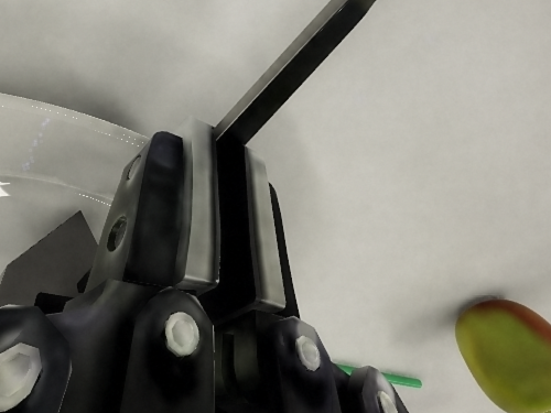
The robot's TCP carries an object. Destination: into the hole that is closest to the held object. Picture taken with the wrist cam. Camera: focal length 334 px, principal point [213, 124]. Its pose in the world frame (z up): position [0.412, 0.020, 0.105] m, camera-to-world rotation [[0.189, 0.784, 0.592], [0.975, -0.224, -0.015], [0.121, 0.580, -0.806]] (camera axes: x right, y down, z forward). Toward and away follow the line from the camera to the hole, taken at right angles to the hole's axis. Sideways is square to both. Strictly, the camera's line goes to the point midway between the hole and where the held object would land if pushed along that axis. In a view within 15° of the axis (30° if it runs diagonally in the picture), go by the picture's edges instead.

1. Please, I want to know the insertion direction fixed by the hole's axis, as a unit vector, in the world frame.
[0.67, -0.74, 0.00]
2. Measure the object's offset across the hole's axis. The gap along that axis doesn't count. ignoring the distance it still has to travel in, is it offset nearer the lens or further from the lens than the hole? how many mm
further from the lens, 9.3 mm
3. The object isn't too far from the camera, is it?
Yes, it is.
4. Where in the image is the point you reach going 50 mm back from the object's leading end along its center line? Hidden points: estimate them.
[174, 195]
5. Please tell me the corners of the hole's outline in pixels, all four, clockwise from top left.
[37, 291], [88, 300], [85, 325], [30, 318]
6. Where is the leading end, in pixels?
[92, 286]
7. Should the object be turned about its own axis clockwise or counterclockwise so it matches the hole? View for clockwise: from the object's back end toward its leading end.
Clockwise
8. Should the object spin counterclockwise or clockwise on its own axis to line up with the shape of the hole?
Clockwise
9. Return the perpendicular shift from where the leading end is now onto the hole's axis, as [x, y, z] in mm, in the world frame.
[-5.1, -4.6, 6.7]
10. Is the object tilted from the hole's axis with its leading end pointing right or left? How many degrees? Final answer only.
Right, 0.1 deg
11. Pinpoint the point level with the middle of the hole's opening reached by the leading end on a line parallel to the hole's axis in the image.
[86, 292]
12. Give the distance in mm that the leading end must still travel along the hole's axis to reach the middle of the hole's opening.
4.2 mm
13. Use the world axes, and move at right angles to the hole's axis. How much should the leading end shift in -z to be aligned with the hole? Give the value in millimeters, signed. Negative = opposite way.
-6.7
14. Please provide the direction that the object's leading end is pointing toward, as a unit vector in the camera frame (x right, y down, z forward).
[-0.59, 0.69, 0.43]
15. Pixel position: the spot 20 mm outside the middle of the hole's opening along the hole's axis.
[90, 276]
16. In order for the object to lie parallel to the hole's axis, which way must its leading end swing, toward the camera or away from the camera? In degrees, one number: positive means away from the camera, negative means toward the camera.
-1.2
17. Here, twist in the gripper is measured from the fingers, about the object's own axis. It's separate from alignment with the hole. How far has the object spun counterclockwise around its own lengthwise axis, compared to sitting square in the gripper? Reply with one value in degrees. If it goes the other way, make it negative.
24.4
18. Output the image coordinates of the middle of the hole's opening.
[61, 308]
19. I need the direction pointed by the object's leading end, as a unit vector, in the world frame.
[0.68, -0.74, -0.02]
